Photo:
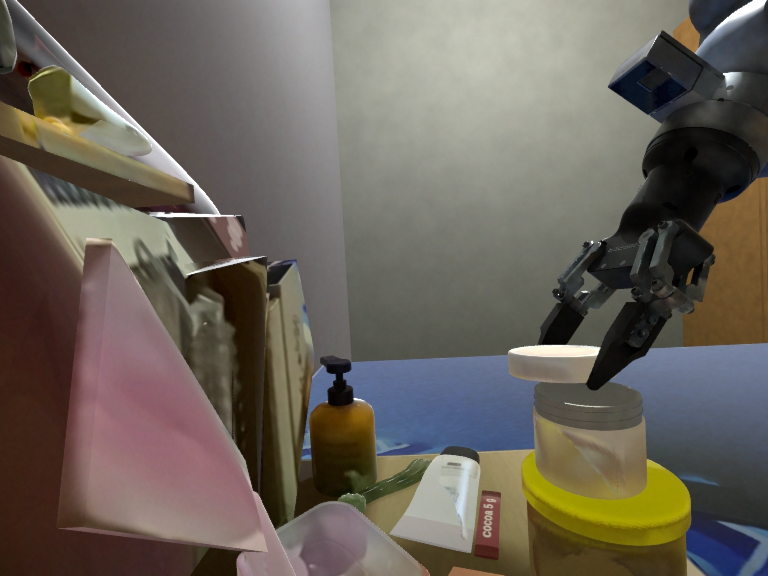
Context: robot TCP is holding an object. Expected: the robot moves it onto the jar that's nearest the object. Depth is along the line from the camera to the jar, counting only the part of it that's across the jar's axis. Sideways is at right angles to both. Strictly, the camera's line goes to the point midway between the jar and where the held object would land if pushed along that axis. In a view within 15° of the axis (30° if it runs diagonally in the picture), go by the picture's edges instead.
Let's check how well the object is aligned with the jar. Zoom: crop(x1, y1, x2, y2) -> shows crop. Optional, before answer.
crop(450, 240, 730, 520)
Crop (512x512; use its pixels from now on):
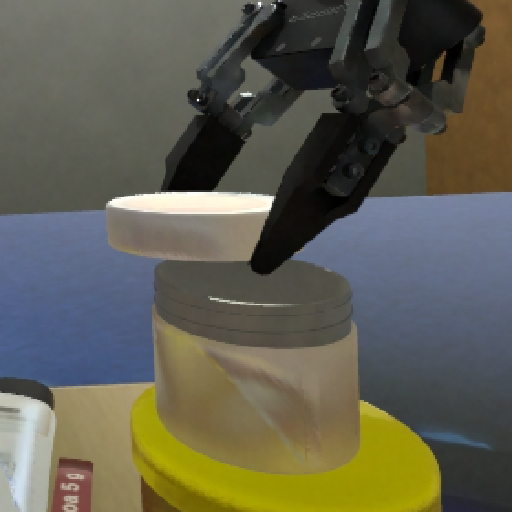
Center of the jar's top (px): (246, 276)
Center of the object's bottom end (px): (201, 243)
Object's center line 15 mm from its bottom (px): (198, 204)
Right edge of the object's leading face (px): (304, 245)
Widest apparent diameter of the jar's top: 196 px
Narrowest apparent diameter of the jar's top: 51 px
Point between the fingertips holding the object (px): (193, 258)
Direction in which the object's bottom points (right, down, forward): [0.05, 1.00, -0.04]
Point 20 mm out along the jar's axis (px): (244, 220)
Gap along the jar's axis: 6.5 mm
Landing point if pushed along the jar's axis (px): (201, 259)
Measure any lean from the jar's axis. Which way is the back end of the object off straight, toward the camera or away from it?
Away from the camera, by 4.0°.
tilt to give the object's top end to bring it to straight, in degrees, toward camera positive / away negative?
+4.0°
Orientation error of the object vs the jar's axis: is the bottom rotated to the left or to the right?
Right
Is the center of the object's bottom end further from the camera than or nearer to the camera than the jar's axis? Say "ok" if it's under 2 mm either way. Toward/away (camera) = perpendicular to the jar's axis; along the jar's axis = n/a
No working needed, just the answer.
Further
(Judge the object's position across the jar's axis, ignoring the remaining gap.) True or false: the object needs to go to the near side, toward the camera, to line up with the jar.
True
